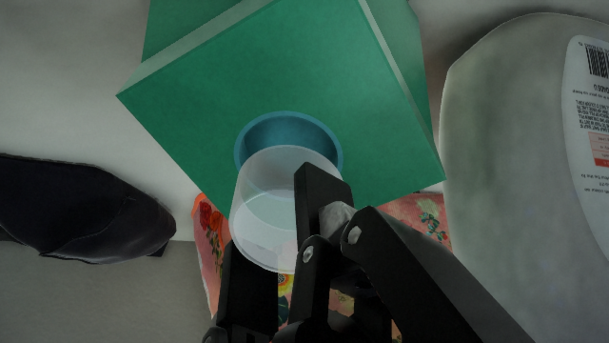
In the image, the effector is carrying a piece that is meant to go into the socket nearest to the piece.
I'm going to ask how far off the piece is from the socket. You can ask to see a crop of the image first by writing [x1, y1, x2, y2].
[190, 30, 450, 290]
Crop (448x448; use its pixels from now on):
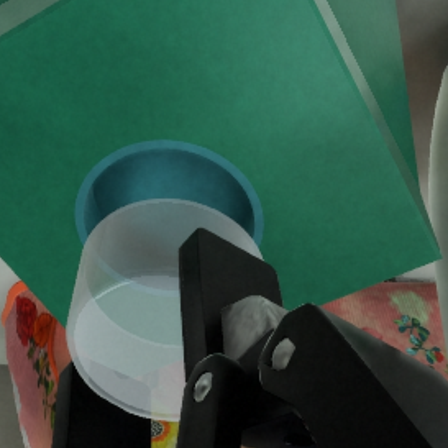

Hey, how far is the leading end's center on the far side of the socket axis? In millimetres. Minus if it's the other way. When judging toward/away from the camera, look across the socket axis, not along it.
-5

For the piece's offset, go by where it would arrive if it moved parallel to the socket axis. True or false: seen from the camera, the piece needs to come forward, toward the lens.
False

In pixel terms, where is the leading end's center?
[173, 277]

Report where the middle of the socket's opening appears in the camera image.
[169, 224]

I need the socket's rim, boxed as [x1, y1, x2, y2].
[83, 148, 254, 290]

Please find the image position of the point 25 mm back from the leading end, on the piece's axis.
[163, 348]

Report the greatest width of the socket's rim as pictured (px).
172 px

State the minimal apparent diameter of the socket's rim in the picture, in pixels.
140 px

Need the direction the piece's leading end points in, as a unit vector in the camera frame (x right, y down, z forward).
[0.06, -0.58, 0.81]

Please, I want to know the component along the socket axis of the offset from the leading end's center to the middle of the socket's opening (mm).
28 mm

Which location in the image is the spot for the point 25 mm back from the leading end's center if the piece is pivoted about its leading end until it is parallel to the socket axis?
[165, 351]

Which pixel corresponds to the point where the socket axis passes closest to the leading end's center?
[161, 291]

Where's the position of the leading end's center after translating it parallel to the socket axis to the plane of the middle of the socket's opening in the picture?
[180, 211]

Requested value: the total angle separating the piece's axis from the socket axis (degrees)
1.8°
